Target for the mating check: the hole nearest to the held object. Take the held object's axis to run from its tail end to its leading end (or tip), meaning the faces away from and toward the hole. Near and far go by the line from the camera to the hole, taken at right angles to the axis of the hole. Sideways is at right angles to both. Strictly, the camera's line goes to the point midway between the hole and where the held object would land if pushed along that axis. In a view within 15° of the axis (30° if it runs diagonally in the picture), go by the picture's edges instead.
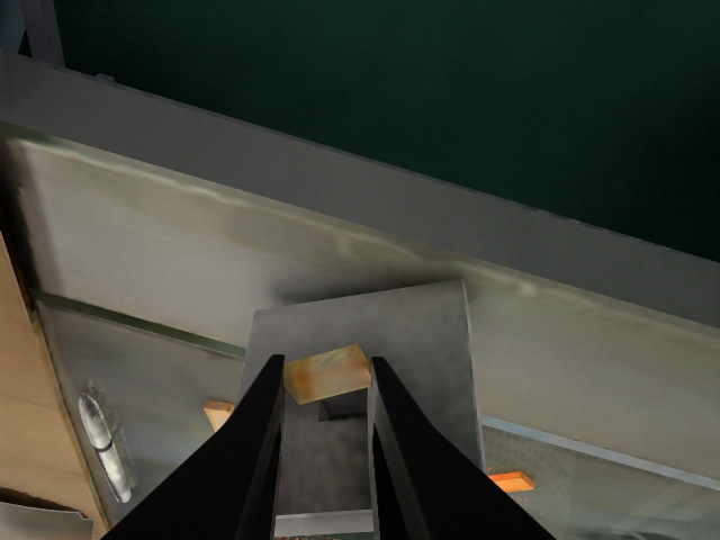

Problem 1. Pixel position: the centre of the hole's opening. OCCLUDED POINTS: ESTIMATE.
[360, 407]
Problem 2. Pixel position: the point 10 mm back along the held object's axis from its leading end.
[320, 366]
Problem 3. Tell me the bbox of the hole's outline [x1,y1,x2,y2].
[318, 391, 403, 422]
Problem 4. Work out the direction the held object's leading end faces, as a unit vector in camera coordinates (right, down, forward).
[0.33, 0.64, 0.69]
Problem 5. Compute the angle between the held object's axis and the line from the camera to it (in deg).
38
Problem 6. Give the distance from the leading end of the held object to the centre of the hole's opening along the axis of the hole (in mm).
12.0
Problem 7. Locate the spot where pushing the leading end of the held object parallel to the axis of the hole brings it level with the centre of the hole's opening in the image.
[351, 414]
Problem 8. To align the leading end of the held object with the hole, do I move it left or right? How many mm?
2.9 mm right
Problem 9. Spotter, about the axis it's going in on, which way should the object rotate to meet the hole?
Clockwise
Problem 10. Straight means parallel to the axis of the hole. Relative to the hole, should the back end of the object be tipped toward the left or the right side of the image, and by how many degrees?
Toward the right side, 4 degrees
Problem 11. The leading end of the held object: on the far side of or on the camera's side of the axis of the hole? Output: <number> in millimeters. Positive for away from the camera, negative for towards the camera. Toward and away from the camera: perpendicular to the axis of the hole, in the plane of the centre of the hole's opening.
-0.6
